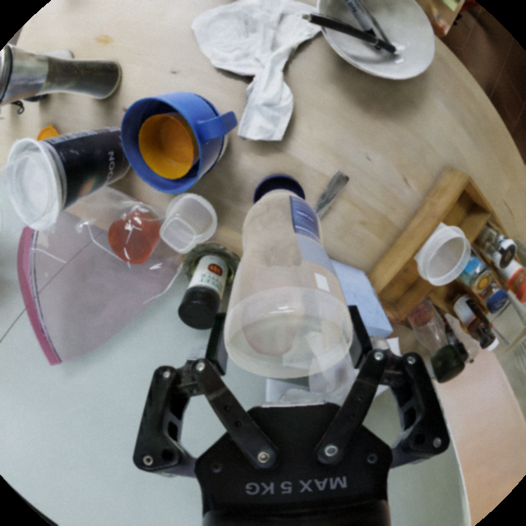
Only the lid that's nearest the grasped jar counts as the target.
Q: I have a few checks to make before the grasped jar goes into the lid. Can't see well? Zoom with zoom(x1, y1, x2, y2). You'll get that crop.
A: zoom(160, 130, 400, 370)
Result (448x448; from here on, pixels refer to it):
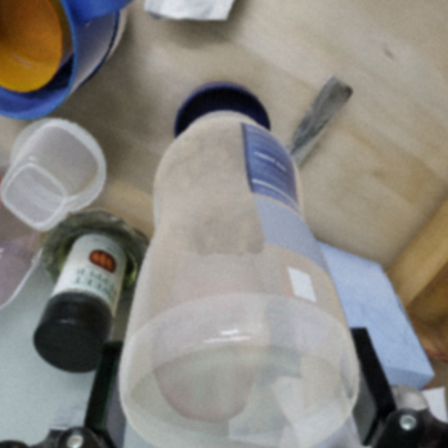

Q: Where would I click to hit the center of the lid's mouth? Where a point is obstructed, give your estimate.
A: (222, 132)

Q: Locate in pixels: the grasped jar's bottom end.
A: (224, 152)

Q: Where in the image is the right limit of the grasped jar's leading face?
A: (269, 148)

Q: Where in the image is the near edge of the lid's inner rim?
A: (217, 87)

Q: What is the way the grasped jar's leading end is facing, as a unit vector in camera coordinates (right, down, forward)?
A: [0.03, -0.61, 0.79]

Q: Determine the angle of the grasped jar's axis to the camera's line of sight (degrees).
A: 25°

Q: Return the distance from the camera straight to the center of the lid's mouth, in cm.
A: 29.9 cm

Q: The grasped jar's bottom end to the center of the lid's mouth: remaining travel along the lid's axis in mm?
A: Hard to tell from this far: roughly 0 to 23 mm. A closer look would settle it.

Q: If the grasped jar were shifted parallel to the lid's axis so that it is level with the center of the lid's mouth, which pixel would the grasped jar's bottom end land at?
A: (223, 148)

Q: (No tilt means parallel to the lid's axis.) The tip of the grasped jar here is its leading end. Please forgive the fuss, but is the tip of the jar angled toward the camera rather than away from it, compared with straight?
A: Yes

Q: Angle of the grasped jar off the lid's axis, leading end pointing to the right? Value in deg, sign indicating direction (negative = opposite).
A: 0

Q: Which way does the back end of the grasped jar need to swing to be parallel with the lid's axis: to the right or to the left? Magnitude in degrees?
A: 0°

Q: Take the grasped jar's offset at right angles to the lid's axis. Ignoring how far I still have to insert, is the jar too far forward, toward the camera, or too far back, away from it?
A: It's too far back.

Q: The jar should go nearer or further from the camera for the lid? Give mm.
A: Nearer, 12 mm.
